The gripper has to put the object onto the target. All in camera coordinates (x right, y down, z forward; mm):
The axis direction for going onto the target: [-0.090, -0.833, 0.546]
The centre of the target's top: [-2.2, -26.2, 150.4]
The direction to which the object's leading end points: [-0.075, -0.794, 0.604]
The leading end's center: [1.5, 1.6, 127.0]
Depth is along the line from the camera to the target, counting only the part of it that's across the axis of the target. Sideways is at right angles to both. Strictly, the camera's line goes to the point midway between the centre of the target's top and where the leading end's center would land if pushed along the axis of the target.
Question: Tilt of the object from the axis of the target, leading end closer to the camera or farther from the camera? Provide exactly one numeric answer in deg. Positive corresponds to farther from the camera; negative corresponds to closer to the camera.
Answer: +4
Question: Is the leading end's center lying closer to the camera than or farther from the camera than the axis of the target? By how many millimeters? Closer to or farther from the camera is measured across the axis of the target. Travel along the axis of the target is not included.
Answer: 4 mm closer
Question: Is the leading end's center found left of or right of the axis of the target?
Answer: Right
